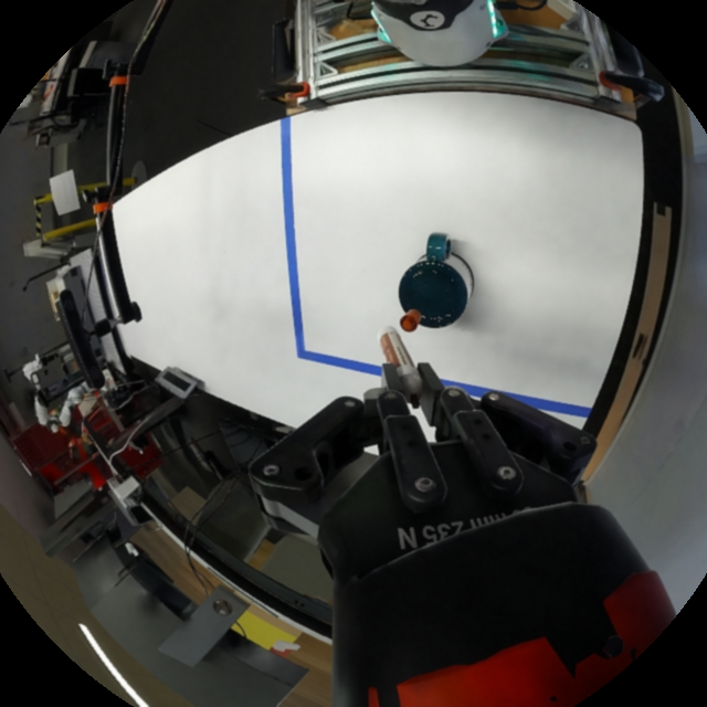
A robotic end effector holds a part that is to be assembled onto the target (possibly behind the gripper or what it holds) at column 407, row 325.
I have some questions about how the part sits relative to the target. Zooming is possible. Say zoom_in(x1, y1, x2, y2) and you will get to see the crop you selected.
zoom_in(340, 270, 460, 390)
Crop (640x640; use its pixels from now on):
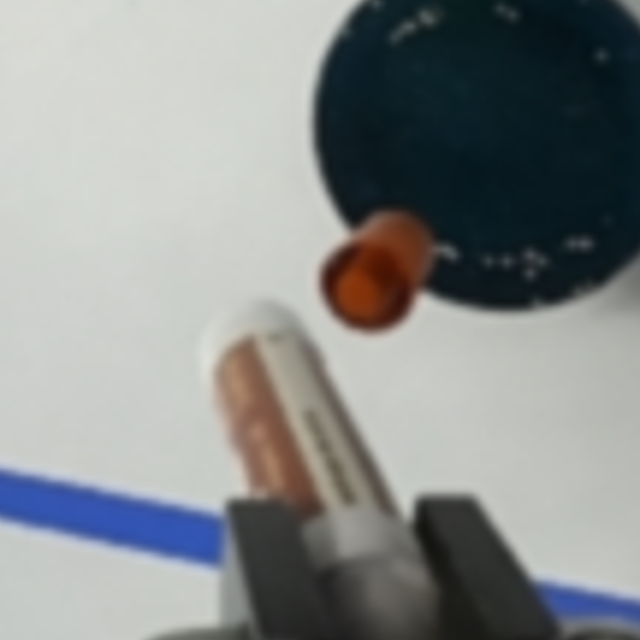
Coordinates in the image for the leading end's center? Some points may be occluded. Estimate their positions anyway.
[255, 350]
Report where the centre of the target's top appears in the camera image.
[358, 298]
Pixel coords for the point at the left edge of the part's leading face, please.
[200, 347]
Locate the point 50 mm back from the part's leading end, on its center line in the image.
[305, 470]
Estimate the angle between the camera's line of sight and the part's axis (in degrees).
20°
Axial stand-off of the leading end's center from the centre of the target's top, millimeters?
33.9 mm
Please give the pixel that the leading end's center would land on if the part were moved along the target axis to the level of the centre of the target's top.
[317, 278]
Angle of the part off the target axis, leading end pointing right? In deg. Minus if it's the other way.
-26
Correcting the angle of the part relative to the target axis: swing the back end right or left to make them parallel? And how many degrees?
Left, 26°
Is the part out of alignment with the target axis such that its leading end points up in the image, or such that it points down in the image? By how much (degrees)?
Down, 7°
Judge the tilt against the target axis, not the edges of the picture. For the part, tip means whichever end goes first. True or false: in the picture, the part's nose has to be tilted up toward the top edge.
True
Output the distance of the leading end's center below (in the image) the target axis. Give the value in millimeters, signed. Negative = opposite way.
-2.4
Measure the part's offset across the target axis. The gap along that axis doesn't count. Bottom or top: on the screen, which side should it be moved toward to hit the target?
bottom
